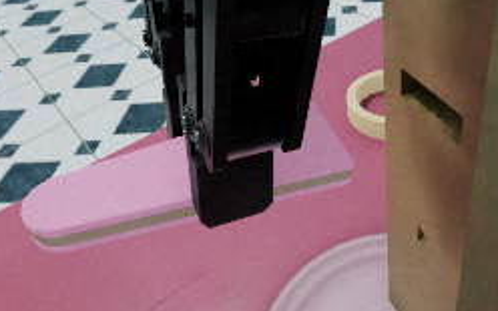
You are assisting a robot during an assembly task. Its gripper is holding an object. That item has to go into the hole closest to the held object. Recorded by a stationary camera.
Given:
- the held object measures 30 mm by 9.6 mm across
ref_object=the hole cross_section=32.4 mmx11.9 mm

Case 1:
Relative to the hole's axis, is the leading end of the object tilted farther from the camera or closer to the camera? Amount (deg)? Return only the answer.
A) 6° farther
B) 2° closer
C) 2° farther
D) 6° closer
A
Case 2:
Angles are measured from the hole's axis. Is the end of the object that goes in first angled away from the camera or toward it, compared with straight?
away
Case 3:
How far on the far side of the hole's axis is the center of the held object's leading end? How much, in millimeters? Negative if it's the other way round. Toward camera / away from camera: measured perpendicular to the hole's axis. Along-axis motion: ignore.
-2
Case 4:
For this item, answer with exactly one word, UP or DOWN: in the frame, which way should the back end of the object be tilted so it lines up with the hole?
DOWN
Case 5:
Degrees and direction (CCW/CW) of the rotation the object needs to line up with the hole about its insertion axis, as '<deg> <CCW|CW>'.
9 CCW
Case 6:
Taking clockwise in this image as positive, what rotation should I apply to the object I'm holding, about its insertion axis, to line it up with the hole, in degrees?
-9°
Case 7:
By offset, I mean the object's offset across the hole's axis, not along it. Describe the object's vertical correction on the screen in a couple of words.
Move it down
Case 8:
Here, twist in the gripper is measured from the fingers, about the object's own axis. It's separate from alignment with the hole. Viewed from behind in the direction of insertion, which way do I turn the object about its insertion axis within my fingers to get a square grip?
Anticlockwise
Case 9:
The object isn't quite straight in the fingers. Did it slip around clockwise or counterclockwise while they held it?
It slipped around clockwise, 14 degrees.
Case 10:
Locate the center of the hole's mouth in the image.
[428, 105]
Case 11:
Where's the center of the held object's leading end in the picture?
[329, 136]
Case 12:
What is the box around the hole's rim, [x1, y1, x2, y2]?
[400, 67, 463, 147]
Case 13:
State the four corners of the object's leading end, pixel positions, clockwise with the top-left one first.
[310, 93], [355, 162], [350, 184], [307, 115]
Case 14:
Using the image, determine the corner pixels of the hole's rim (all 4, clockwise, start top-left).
[400, 67], [463, 117], [460, 147], [400, 95]
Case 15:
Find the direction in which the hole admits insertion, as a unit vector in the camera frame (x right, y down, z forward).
[0.90, -0.33, 0.28]
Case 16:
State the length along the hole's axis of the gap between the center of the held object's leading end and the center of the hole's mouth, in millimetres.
36 mm
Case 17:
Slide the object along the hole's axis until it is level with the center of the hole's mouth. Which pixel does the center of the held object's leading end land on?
[429, 97]
